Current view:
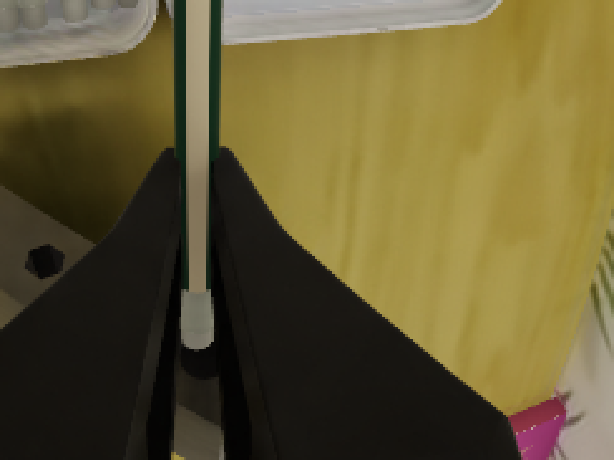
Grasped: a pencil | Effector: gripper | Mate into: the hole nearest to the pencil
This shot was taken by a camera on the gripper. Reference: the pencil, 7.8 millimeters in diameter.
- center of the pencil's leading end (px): x=197, y=339

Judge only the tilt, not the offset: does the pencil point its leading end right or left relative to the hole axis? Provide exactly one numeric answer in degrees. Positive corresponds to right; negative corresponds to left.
0.1
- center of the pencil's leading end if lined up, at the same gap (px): x=204, y=351
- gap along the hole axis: 3.2 mm
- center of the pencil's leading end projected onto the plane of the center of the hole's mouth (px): x=197, y=346

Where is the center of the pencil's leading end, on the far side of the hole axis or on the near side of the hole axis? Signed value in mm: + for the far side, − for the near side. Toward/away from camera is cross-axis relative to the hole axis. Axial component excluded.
2.7

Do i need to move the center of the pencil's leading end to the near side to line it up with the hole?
yes
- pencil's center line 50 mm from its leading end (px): x=197, y=142
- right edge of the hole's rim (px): x=229, y=357
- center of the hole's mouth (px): x=204, y=357
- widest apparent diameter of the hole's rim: 50 px
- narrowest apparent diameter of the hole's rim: 43 px
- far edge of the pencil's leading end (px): x=197, y=328
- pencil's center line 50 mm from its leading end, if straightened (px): x=196, y=193

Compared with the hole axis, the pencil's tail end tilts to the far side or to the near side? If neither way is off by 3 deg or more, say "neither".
far side
